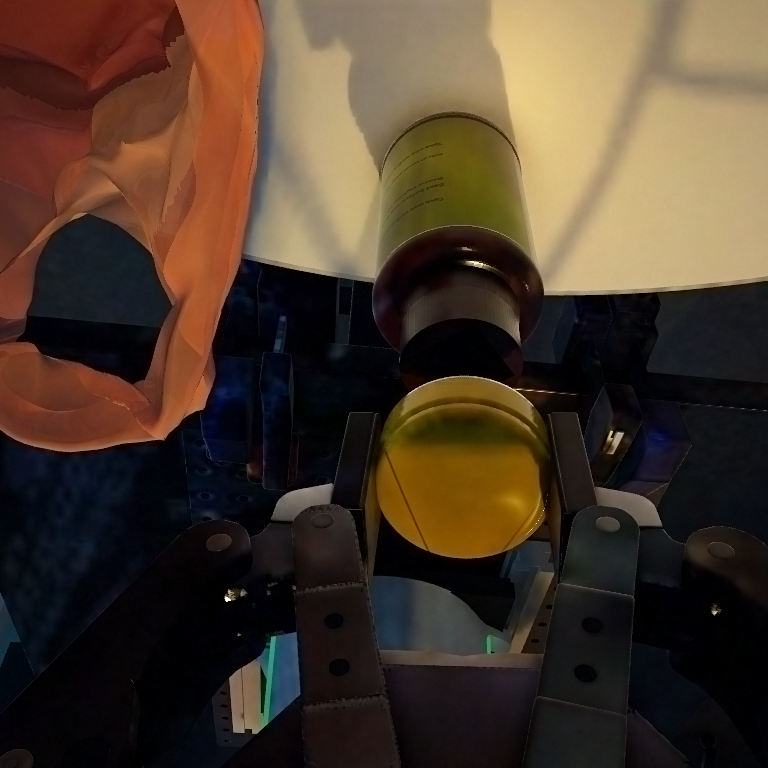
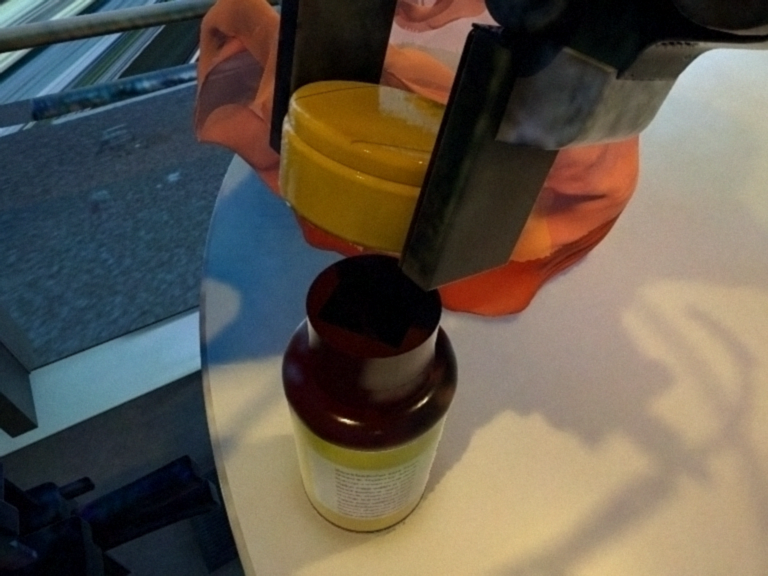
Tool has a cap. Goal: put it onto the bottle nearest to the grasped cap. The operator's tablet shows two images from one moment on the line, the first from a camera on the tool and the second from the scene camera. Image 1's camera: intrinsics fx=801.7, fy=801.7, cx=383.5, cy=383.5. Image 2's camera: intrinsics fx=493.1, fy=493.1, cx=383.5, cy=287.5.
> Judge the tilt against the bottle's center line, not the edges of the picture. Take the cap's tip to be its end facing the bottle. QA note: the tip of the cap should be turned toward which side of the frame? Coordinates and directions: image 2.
Right
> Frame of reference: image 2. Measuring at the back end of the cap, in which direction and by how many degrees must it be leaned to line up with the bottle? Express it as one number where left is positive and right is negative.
+10°
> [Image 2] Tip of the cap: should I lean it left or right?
Right.
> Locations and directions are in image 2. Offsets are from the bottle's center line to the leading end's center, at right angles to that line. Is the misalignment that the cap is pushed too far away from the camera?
Yes
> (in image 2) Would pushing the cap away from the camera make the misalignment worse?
Yes
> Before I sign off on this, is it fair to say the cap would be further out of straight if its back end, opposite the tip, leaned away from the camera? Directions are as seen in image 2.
Yes
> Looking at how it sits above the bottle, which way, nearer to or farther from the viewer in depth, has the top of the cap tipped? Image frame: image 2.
Away from the viewer
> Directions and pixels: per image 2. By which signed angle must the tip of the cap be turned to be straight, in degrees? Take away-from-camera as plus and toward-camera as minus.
+12°
